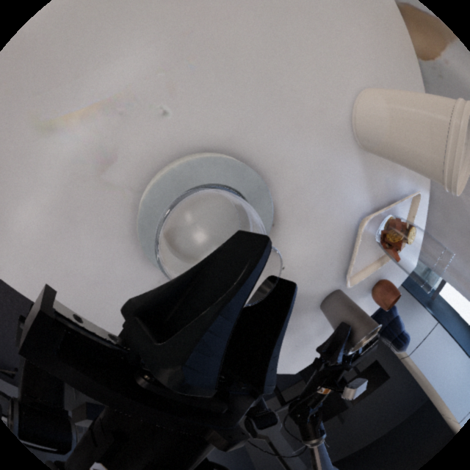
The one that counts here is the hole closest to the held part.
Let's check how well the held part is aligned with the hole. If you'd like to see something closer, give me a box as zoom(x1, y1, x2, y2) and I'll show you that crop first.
zoom(110, 130, 300, 320)
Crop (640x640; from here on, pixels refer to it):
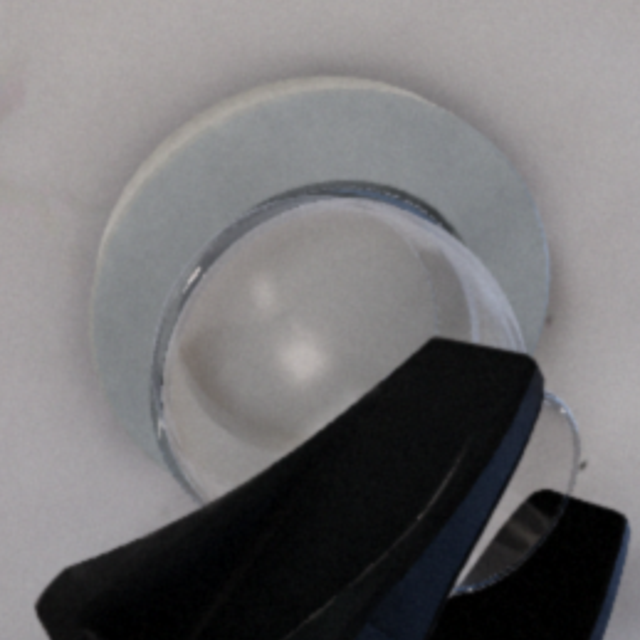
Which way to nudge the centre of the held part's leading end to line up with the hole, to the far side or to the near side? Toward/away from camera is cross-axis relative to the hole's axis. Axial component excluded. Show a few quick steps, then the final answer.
Leading end at [307, 355], hole at [334, 332]
Gap along the axis ≈ 12.7 mm
Pushed straight in, it lands at [297, 330]
Its miss has a component of 16.4 px to the near side
Scale that way ≈ 3.16 px/mm
Offset = 16.4 / 3.16 = 5.2 mm
So: Far side
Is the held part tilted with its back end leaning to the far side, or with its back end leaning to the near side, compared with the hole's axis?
Near side
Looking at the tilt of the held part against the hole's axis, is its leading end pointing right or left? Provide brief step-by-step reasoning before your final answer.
Leading end at [307, 355]
20 mm back along its center line: [344, 383]
If it were straight, that would be at [324, 400]
The difference has a component of 24.5 px right
At about 4.37 px/mm, that's 24.5 / 4.37 = 5.6 mm
Its back end leans asin(5.6 / 20) = 16° that way, so its leading end points left
So: Left
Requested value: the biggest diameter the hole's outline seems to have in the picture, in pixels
312 px
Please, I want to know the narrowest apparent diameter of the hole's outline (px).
265 px
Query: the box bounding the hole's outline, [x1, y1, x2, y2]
[177, 181, 479, 455]
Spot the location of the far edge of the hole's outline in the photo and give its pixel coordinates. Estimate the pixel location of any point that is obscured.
[380, 440]
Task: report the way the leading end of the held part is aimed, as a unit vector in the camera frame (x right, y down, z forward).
[-0.55, -0.32, 0.77]
